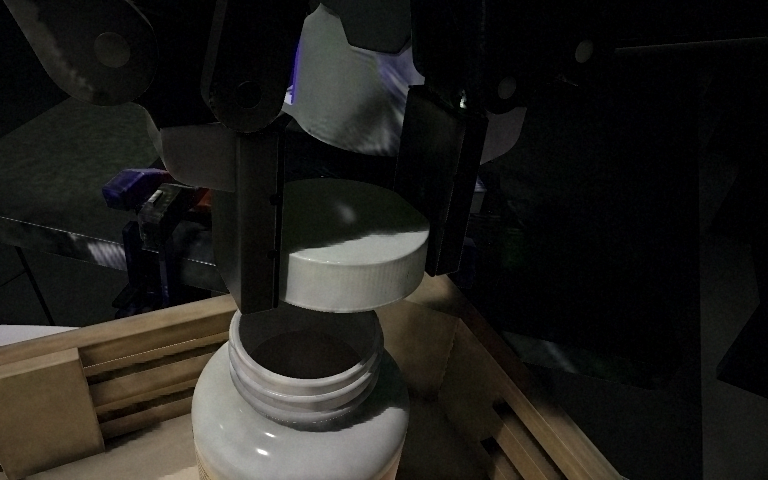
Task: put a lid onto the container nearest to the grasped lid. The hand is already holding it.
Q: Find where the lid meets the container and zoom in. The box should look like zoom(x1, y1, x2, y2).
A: zoom(140, 130, 490, 480)
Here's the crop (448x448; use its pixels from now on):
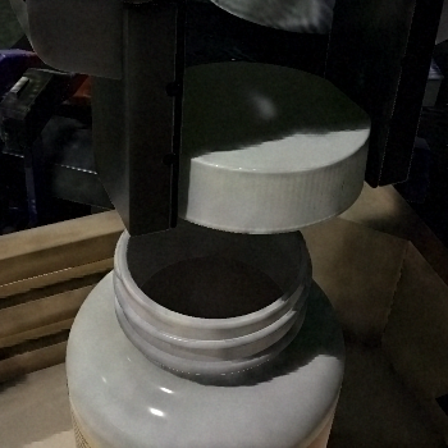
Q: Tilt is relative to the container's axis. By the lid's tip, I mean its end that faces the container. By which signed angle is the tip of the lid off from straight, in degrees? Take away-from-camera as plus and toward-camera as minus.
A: -7°
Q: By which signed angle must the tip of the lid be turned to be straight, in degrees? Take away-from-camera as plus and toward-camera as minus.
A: +7°
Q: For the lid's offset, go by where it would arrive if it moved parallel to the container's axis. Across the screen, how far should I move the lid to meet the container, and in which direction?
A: 5.4 mm to the left
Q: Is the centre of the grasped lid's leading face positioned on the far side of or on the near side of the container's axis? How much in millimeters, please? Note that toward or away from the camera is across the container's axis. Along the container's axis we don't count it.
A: Far side, 3.5 mm
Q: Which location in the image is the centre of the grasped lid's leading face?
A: [250, 166]
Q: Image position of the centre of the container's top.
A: [214, 249]
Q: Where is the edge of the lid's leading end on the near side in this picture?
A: [247, 234]
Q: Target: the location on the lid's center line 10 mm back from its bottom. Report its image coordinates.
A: [254, 115]
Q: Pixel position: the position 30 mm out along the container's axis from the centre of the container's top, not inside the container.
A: [222, 117]
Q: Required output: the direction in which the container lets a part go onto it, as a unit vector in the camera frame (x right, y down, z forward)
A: [-0.12, 0.80, 0.59]
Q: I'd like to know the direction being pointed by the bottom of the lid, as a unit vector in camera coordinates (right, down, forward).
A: [-0.11, 0.87, 0.49]
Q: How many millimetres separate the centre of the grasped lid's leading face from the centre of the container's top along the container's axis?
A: 17.6 mm
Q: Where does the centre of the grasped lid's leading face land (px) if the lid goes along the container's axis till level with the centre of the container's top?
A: [243, 238]
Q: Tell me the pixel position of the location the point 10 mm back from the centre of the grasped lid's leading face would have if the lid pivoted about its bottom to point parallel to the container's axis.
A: [254, 119]
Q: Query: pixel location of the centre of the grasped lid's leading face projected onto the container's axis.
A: [218, 176]
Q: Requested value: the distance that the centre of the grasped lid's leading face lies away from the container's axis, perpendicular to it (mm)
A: 6.4 mm
